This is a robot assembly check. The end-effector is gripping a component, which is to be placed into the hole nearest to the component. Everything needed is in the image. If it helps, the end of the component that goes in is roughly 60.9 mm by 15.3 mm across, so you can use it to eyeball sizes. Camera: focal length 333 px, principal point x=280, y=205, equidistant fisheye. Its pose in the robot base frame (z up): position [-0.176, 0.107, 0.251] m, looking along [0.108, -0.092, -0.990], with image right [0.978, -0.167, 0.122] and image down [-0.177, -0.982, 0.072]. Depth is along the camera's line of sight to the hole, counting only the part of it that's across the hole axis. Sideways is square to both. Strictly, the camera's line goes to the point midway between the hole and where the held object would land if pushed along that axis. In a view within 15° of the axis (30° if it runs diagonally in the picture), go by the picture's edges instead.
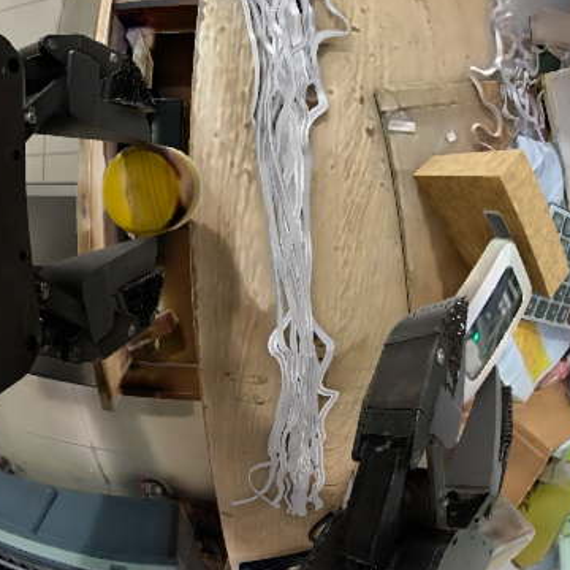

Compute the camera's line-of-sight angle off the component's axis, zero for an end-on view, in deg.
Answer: 56 degrees
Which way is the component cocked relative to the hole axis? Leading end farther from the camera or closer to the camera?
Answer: Farther
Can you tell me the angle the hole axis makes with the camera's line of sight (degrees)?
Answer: 63 degrees
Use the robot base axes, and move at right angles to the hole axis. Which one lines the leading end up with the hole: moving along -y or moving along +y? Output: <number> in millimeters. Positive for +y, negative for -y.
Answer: 8.7
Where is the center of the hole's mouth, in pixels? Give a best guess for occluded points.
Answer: x=508, y=248
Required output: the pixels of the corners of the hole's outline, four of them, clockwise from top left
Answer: x=484, y=212, x=500, y=215, x=529, y=280, x=514, y=275
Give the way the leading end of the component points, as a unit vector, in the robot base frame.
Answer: [0.83, 0.50, -0.23]
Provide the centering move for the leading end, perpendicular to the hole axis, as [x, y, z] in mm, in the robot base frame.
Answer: [-5.0, 8.7, -6.1]
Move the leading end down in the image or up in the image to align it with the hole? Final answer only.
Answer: Up
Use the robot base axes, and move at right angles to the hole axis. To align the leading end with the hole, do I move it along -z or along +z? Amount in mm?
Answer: -z, 6.1 mm
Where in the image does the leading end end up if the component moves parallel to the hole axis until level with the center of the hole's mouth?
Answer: x=519, y=259
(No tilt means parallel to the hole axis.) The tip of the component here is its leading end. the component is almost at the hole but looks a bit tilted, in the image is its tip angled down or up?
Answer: its tip is angled up.
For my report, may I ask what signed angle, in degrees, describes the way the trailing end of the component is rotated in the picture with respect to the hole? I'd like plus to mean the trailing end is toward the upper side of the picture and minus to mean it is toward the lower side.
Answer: -10°
